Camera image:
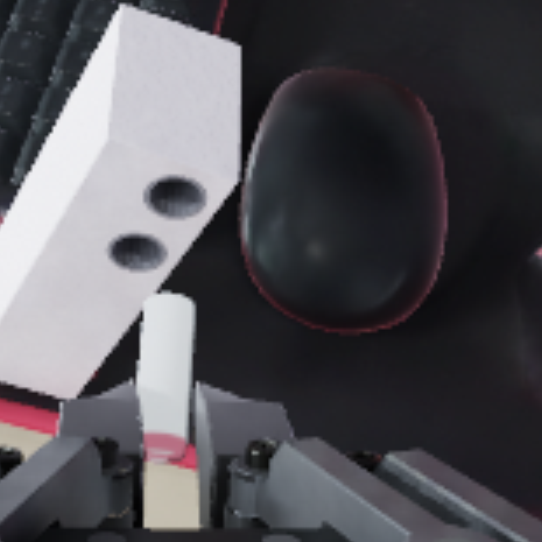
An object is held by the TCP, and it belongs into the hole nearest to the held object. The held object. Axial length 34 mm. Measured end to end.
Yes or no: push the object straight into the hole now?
No. Tilt the object's tail end 6° to the near side, pivoting on its leading end. Then guide it straight in.
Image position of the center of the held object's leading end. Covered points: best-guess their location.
[169, 300]
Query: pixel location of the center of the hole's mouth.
[175, 197]
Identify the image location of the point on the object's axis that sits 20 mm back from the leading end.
[162, 393]
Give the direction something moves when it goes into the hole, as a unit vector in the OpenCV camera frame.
[0.08, -0.76, 0.64]
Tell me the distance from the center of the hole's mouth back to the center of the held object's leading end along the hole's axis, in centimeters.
2.58
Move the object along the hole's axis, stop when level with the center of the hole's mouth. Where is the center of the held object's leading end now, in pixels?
[175, 198]
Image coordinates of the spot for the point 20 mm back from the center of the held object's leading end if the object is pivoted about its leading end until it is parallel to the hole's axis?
[164, 388]
